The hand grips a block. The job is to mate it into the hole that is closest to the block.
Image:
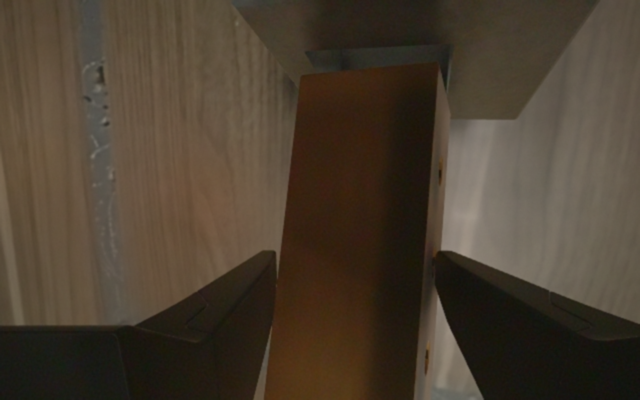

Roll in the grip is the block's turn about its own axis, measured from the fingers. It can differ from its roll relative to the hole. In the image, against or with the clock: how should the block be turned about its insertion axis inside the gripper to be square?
with the clock
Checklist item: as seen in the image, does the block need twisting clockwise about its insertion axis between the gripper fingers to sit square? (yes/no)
Yes
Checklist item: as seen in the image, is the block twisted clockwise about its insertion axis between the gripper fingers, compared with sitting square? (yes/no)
No
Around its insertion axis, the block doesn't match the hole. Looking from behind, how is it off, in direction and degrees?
Counter-clockwise by 8°
